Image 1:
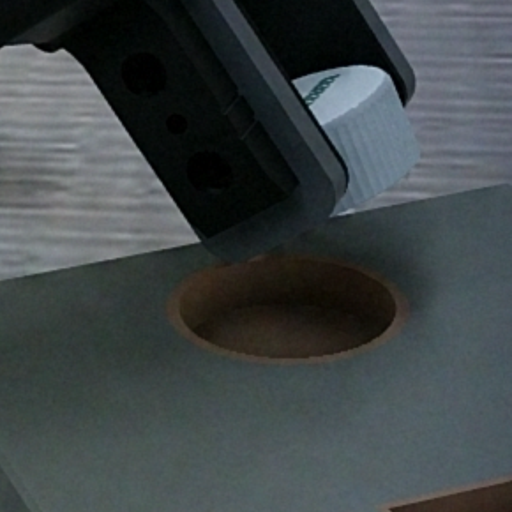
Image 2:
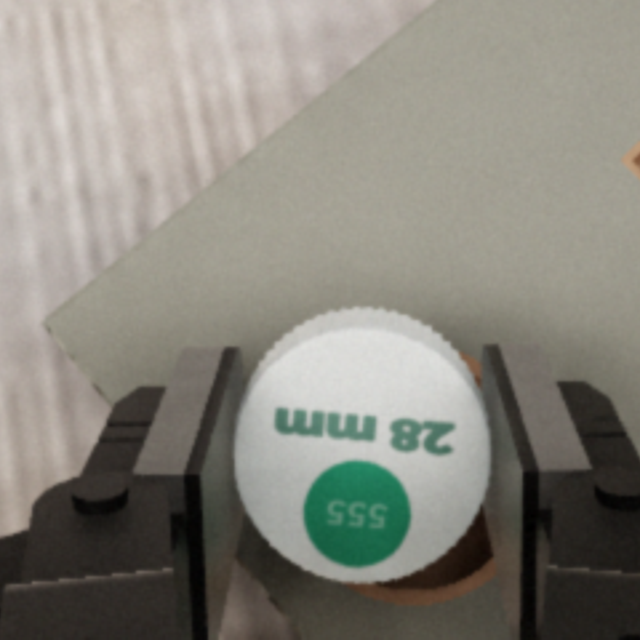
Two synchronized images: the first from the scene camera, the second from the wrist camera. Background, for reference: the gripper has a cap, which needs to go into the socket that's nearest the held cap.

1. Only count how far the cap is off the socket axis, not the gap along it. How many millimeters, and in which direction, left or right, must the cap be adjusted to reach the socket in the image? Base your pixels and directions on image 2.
6.7 mm, right
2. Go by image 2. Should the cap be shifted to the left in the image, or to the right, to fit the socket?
It should be shifted to the right.
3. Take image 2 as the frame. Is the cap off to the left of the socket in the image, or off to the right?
It's off to the left.
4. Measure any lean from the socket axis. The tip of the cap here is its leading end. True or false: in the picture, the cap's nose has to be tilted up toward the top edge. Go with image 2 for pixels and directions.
False
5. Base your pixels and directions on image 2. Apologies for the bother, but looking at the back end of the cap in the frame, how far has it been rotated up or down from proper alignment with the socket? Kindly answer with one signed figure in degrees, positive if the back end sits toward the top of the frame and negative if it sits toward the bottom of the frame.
-22°
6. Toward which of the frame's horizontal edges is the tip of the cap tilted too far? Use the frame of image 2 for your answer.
Toward the top edge
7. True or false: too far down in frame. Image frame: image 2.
False
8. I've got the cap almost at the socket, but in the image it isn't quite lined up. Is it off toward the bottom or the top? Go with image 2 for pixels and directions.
top
